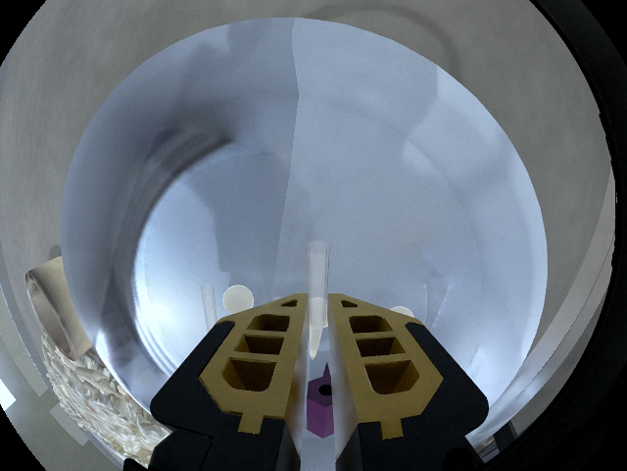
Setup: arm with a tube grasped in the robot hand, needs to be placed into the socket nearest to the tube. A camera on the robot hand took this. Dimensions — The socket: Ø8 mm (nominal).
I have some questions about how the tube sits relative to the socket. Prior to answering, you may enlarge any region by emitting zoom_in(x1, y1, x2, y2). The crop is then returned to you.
zoom_in(200, 240, 410, 450)
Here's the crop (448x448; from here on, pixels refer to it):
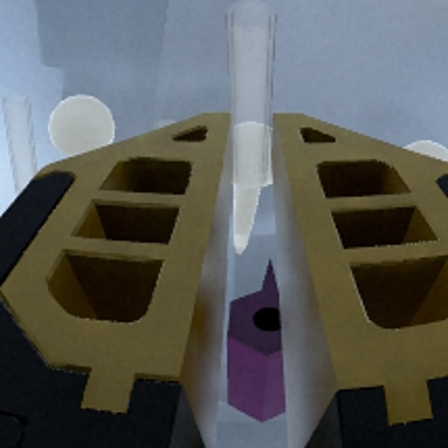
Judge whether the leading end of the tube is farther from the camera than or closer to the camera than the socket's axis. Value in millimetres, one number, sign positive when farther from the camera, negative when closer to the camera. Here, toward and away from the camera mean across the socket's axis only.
+1.5
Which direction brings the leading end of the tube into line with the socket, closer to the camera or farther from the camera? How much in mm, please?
1.5 mm closer
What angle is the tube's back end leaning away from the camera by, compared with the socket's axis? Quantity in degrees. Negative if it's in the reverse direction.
-20
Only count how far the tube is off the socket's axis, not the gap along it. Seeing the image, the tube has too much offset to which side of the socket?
The left
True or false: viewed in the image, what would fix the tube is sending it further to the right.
True
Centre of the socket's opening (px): (269, 319)
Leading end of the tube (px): (249, 176)
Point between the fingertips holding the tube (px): (250, 132)
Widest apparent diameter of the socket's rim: 33 px
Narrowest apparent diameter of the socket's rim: 24 px
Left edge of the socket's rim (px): (252, 318)
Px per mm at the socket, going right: 4.1
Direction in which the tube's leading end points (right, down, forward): [0.01, 0.81, 0.59]
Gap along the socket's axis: 43.8 mm
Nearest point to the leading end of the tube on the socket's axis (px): (277, 181)
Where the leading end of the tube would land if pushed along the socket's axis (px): (246, 313)
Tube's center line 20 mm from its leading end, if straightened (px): (251, 86)
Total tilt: 20°
